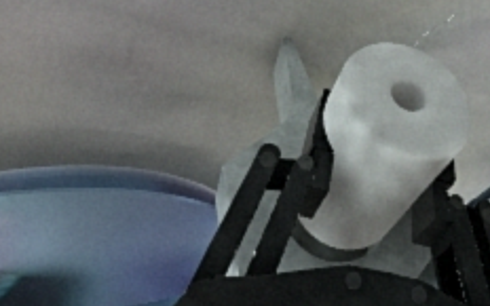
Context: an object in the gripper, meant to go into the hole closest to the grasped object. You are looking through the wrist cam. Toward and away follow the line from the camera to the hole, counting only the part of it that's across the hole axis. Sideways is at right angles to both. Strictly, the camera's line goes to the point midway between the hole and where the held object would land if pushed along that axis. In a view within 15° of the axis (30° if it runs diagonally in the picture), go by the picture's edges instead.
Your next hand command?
It's lined up and straight, so slide it straight in.
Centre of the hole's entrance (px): (336, 202)
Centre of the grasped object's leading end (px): (344, 193)
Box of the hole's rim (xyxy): [280, 152, 389, 262]
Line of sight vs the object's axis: 31°
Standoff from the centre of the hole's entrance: 8.9 mm
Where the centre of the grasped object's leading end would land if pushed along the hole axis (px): (337, 204)
